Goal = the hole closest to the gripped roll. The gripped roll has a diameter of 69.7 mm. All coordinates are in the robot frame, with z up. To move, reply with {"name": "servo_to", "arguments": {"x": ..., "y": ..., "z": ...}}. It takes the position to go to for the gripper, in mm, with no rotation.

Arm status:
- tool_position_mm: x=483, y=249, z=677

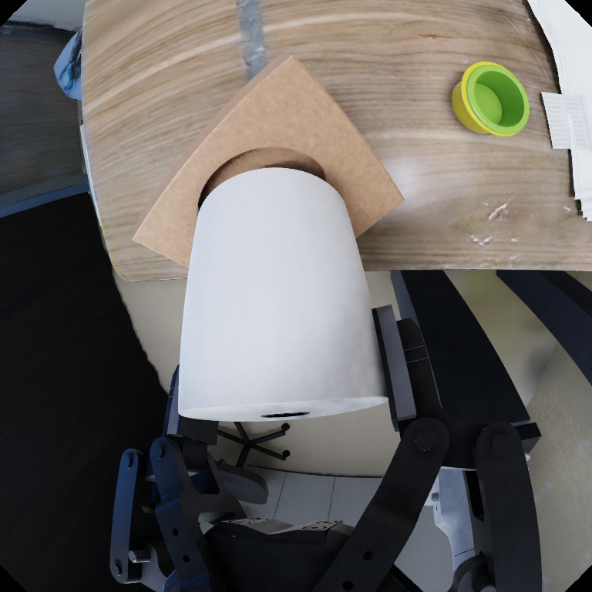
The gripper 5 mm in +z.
{"name": "servo_to", "arguments": {"x": 483, "y": 249, "z": 682}}
